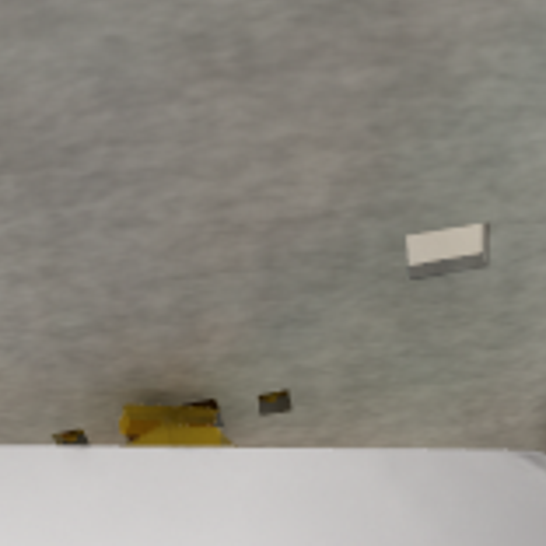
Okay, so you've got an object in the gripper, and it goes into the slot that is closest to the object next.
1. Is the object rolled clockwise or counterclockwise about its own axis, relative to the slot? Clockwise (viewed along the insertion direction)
Clockwise

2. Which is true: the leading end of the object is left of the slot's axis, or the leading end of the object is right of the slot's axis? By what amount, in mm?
Left, 0.9 mm

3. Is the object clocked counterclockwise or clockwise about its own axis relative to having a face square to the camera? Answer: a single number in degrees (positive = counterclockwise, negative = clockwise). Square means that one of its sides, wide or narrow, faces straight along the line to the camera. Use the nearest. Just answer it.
-20

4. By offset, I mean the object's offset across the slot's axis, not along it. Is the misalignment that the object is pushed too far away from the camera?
No

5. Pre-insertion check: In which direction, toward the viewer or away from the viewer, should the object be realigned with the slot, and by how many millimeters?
Away from the viewer, 5.6 mm

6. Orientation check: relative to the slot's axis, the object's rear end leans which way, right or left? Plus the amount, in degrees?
Right, 6°

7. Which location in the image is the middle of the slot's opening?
x=170, y=422

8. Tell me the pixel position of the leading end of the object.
x=166, y=413

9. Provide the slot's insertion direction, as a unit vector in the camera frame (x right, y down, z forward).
[-0.02, -0.80, 0.60]

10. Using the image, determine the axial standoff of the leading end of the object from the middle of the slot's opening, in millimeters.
2.1 mm

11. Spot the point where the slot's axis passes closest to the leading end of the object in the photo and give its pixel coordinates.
x=171, y=429

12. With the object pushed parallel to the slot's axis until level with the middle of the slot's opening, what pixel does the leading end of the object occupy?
x=165, y=406

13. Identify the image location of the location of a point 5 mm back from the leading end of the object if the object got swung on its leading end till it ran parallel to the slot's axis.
x=167, y=431

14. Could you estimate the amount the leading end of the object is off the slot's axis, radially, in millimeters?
5.7 mm
